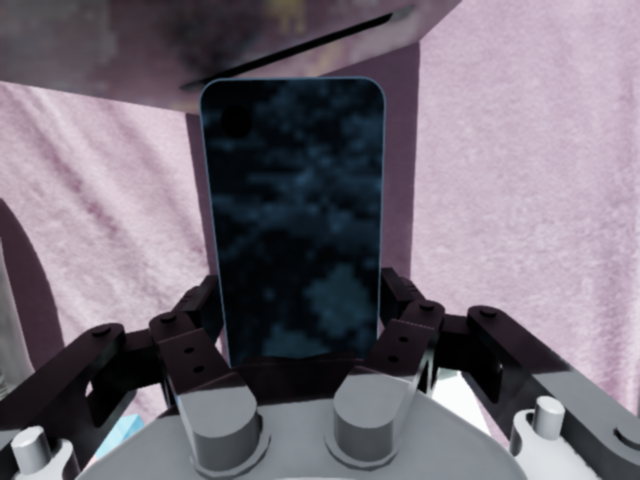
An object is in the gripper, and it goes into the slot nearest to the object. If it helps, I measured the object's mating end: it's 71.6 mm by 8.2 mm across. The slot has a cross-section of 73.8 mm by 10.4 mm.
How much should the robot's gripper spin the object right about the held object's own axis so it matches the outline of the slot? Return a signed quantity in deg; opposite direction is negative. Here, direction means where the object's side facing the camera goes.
-3

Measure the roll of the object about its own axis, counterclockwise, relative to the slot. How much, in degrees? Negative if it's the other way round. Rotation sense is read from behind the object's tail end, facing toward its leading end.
-3

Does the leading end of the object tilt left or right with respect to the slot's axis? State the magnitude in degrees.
Right, 16°

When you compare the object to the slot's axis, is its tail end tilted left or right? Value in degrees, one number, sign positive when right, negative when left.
-16

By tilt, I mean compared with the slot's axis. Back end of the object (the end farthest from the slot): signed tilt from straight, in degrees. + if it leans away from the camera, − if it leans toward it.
-2°

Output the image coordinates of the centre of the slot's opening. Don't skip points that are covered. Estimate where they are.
x=293, y=51

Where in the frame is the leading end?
x=292, y=78

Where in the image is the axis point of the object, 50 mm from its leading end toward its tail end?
x=297, y=207

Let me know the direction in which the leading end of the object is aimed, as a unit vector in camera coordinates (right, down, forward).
[-0.03, -0.96, -0.28]

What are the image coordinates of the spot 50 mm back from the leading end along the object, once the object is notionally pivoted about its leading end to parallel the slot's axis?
x=329, y=201

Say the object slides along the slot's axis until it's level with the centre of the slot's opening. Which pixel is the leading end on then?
x=284, y=55
